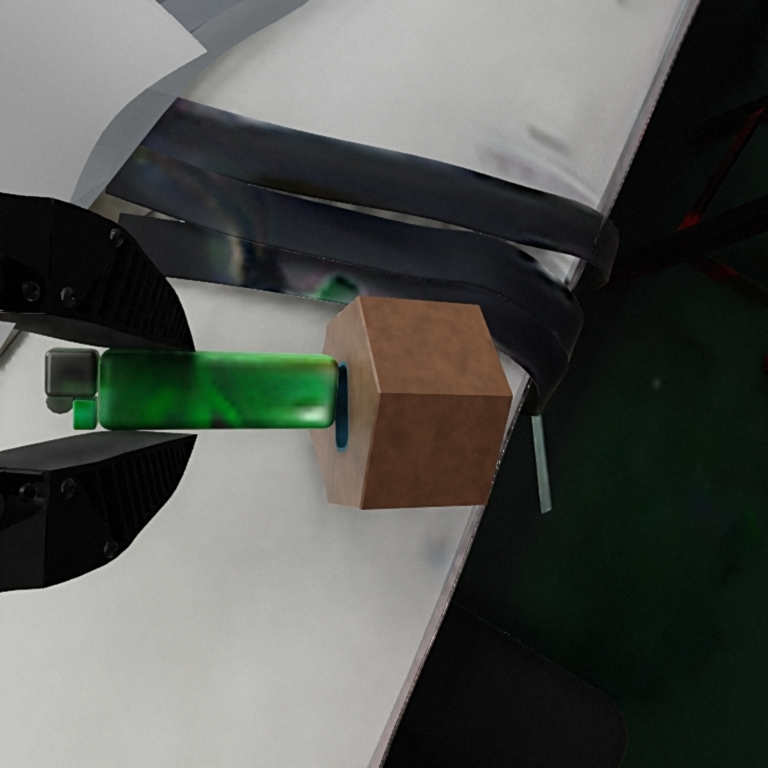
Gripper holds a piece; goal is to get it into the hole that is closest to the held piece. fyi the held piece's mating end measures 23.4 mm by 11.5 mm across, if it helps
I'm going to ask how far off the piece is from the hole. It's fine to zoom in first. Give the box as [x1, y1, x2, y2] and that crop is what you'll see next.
[0, 150, 390, 540]
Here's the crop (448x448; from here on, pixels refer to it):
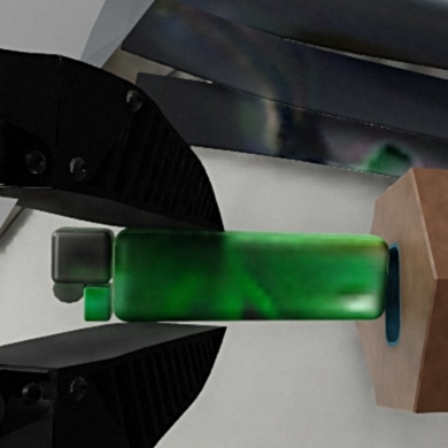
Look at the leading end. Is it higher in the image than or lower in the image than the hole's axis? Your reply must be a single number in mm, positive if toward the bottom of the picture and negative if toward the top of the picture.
-4.6
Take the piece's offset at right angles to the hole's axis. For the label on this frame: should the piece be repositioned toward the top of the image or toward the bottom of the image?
Bottom
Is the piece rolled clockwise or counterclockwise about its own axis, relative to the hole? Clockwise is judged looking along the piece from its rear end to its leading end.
Clockwise
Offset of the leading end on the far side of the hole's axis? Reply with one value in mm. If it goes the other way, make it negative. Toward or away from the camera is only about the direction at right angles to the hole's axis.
0.5
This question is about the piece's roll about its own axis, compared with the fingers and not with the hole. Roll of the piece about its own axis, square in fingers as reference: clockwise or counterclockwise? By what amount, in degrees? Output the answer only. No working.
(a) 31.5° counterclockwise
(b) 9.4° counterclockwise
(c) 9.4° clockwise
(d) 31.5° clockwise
c
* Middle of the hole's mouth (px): (392, 294)
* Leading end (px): (385, 277)
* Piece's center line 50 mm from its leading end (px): (192, 272)
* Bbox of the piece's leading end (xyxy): [379, 239, 391, 317]
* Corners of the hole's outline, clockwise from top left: (385, 251), (399, 243), (400, 341), (385, 343)
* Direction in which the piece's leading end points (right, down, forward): [0.94, 0.03, 0.33]
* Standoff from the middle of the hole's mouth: 1.9 mm
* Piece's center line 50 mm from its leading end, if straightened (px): (192, 272)
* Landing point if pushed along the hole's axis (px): (392, 278)
